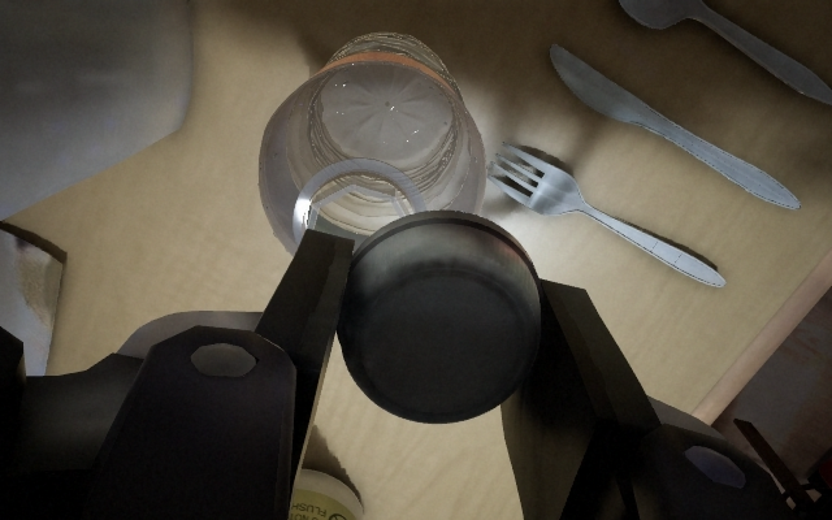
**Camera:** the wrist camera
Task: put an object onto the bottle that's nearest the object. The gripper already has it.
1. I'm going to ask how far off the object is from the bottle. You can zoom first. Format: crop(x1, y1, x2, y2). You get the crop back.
crop(210, 80, 630, 500)
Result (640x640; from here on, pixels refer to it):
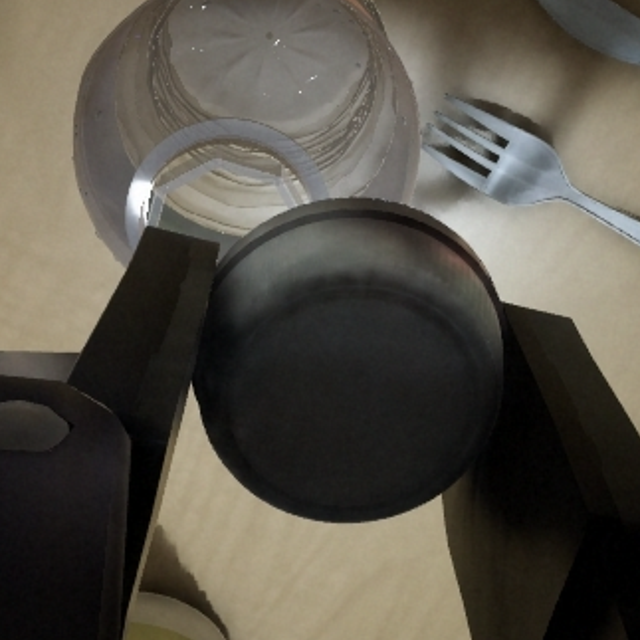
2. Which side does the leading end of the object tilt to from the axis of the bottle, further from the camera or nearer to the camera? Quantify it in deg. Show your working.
If it were straight, the object would be seen about 27° from end-on
It's seen about 28° from end-on
Its rear end leans 28 - 27 = 1° further from the camera, so its leading end points nearer to the camera
Answer: nearer, 1 deg
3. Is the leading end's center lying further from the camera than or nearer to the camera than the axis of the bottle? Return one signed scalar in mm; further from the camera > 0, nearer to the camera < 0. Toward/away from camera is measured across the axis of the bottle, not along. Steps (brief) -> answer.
Leading end at [346, 343], bottle at [225, 241]
Gap along the axis ≈ 46.0 mm
Pushed straight on, it lands at [330, 195]
Its miss has a component of 51.5 px nearer to the camera
Scale that way ≈ 6.7 px/mm
Offset = 51.5 / 6.7 = 7.7 mm
Answer: -7.7
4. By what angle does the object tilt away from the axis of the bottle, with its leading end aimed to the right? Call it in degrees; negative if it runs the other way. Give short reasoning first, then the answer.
Leading end at [346, 343]
10 mm back along its center line: [350, 398]
If it were straight, that would be at [352, 395]
The difference has a component of 1.8 px to the left
At about 11.56 px/mm, that's 1.8 / 11.56 = 0.2 mm
Its rear end leans asin(0.2 / 10) = 1° that way, so its leading end points to the right
Answer: 1
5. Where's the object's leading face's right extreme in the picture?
[502, 352]
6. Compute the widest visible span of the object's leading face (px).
311 px
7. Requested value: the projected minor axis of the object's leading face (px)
274 px
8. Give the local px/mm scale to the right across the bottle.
7.1
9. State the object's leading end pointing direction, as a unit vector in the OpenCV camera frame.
[0.00, -0.40, 0.91]
